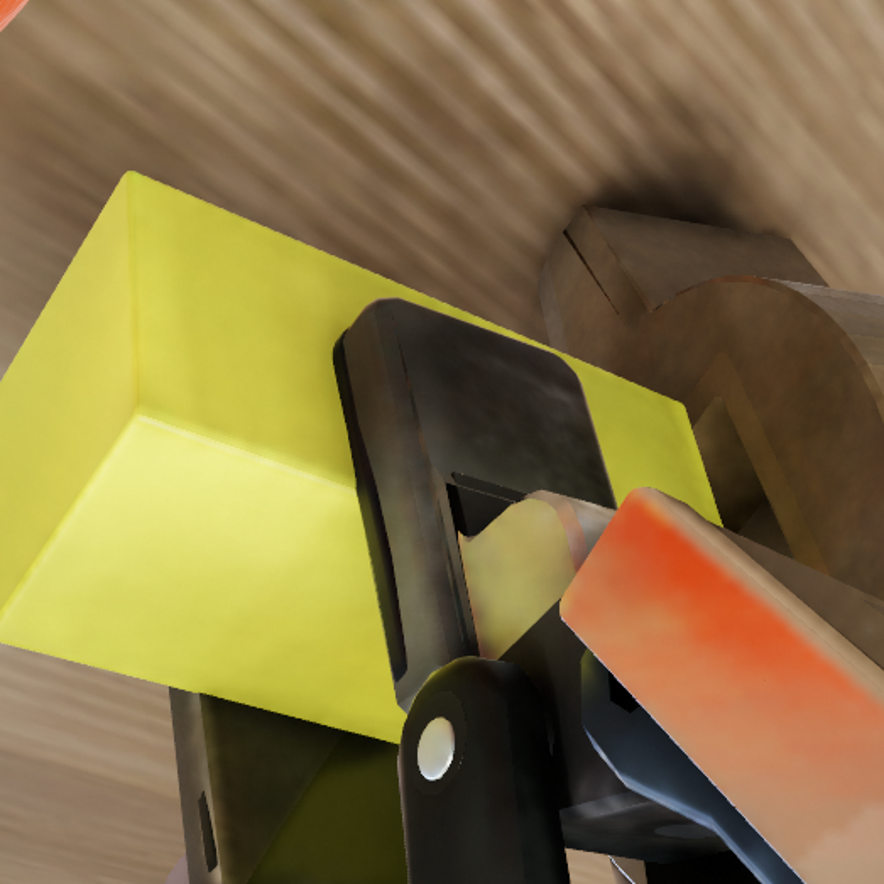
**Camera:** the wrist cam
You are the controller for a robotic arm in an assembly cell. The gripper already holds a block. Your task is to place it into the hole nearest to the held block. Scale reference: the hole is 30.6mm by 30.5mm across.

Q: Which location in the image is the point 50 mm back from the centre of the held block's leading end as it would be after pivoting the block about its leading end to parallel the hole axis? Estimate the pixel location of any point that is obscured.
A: (132, 578)
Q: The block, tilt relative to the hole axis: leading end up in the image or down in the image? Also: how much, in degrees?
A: Down, 13°
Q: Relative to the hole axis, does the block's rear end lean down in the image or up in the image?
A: Up
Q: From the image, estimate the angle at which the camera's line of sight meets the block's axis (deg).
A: 54°
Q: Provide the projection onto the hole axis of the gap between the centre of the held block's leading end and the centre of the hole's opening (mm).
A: 9 mm
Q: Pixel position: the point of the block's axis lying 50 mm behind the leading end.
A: (165, 443)
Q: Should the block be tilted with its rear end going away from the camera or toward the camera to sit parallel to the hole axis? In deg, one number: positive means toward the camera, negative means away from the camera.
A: -4
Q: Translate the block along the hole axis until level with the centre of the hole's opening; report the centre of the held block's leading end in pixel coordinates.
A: (699, 597)
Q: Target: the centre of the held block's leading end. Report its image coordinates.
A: (626, 595)
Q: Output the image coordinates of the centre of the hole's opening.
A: (696, 599)
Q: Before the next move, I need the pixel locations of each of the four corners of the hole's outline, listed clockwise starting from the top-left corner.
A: (719, 389), (828, 634), (673, 803), (589, 571)
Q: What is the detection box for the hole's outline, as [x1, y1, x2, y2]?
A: [589, 389, 828, 803]
